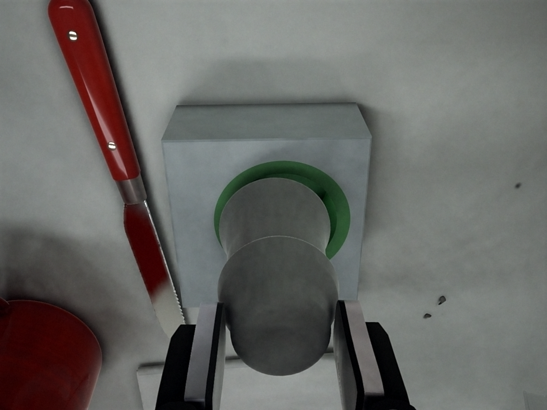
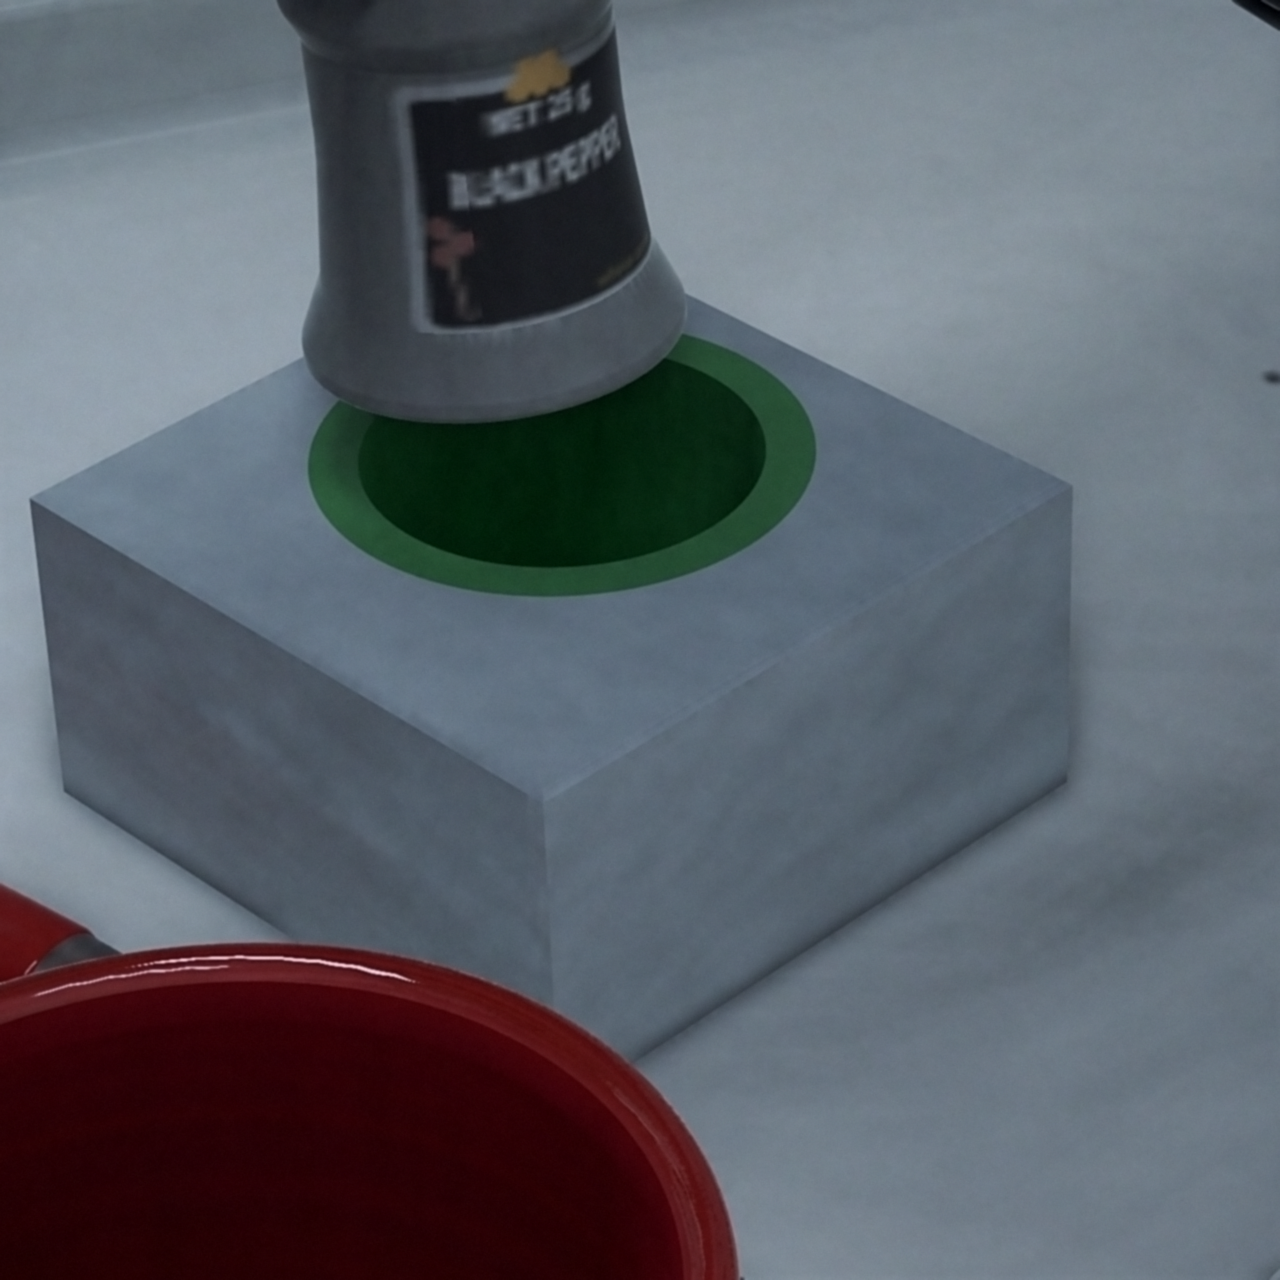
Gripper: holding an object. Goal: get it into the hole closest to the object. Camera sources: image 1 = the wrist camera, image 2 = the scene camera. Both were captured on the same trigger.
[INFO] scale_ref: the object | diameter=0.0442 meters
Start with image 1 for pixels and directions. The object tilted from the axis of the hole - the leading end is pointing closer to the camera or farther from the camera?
Farther

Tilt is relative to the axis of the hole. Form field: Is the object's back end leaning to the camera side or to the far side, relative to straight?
The back end leans 6° to the camera side.

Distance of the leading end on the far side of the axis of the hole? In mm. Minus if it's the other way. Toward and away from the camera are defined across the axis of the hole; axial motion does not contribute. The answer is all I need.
-6.7
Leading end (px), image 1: [274, 228]
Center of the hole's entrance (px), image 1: [282, 222]
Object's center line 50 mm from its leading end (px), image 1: [278, 299]
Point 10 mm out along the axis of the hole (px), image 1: [282, 235]
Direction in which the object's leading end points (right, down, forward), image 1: [-0.02, -0.40, 0.91]
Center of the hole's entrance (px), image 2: [561, 453]
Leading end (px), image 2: [495, 335]
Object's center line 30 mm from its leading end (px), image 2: [465, 96]
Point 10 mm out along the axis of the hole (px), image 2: [558, 379]
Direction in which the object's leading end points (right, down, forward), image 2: [0.10, 0.86, 0.50]
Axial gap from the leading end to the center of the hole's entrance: 14.8 mm
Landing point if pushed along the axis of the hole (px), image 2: [501, 444]
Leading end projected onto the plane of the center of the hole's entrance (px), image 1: [274, 209]
